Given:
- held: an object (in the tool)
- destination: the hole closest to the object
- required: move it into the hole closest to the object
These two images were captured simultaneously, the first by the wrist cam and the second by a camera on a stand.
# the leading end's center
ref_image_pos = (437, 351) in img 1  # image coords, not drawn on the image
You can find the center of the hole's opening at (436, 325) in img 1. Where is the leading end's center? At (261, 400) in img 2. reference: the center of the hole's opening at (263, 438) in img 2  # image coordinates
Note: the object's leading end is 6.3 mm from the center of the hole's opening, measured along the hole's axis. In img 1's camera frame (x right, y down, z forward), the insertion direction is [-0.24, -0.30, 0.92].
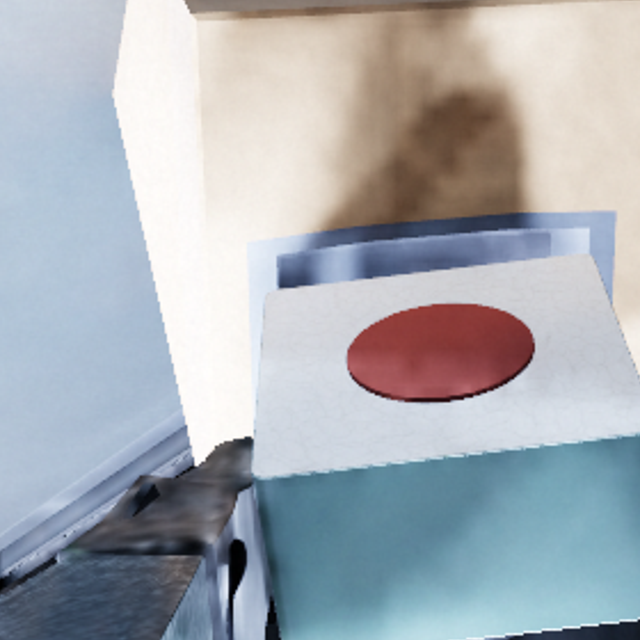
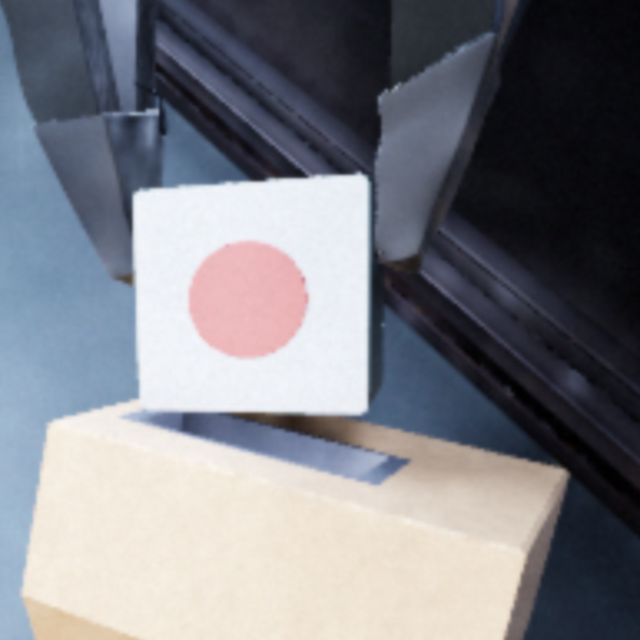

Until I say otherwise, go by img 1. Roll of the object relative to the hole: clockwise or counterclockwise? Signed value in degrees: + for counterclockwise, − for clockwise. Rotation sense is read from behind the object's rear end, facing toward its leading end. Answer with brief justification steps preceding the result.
Across its leading end, its midline runs from (278, 370) to (597, 332)
Matched to the hole, that would run from (276, 353) to (597, 349)
So it's rolled about 7° counterclockwise
So: 7
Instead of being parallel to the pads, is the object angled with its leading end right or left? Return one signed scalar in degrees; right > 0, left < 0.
-1
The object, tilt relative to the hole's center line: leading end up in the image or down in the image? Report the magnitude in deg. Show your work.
Leading end at (437, 351)
30 mm back along its center line: (458, 512)
If it were straight, that would be at (521, 484)
The difference has a component of 23.9 px down in the image
At about 9.56 px/mm, that's 23.9 / 9.56 = 2.5 mm
Its rear end leans asin(2.5 / 30) = 5° that way, so its leading end points up in the image
So: up, 5°
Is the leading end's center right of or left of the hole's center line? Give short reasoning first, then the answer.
Leading end at (437, 351), hole at (436, 325)
Gap along the axis ≈ 6.3 mm
Pushed straight in, it lands at (423, 329)
Its miss has a component of 12.7 px left
Scale that way ≈ 8.45 px/mm
Offset = 12.7 / 8.45 = 1.5 mm
So: left
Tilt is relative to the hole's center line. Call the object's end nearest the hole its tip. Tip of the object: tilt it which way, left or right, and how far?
11° to the left
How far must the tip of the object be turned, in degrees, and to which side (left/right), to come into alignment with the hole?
11 degrees, left
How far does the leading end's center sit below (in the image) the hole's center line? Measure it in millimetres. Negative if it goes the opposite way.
0.3
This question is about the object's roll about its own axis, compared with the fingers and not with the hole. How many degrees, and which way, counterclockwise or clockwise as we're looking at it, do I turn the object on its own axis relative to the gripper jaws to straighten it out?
5 degrees clockwise
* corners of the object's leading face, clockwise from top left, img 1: (264, 290), (592, 251), (602, 409), (290, 447)
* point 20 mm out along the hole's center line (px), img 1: (486, 402)
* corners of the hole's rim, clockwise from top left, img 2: (136, 420), (186, 405), (390, 456), (357, 478)
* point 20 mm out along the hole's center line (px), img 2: (287, 321)
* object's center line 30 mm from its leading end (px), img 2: (257, 218)
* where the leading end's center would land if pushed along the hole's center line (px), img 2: (254, 436)
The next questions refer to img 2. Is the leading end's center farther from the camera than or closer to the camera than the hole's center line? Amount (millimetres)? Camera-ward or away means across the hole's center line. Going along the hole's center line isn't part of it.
farther, 0.2 mm
